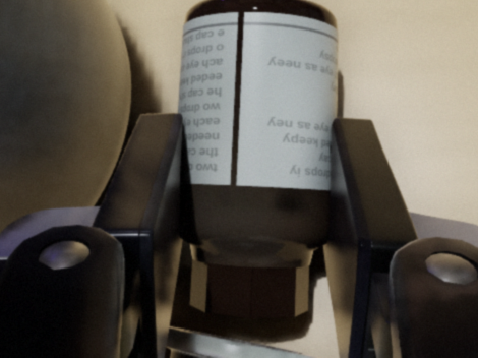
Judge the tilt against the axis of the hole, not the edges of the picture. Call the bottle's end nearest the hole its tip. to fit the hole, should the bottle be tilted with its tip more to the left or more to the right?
left
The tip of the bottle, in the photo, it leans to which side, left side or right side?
right
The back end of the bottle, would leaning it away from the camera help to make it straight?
Yes
